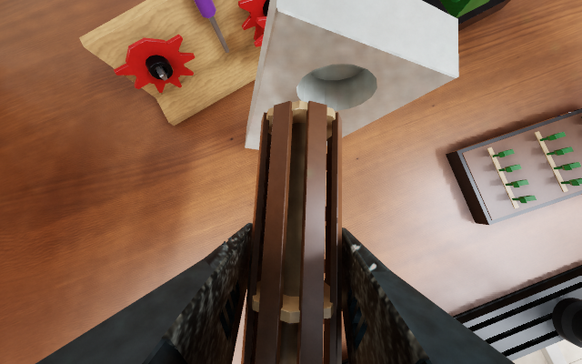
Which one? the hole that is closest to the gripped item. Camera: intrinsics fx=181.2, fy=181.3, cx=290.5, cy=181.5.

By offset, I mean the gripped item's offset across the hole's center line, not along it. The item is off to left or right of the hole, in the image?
Left

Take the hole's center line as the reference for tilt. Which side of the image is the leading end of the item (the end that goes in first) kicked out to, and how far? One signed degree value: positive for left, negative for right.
2°

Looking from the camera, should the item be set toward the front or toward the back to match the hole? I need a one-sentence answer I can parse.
It should be set toward the back.

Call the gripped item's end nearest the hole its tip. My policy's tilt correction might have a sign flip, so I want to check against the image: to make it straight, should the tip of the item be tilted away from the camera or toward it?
The tip should be tilted toward the camera.

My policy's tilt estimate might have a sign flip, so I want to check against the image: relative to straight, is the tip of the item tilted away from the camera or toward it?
The tip is tilted away from the camera.

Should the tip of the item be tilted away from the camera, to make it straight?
No
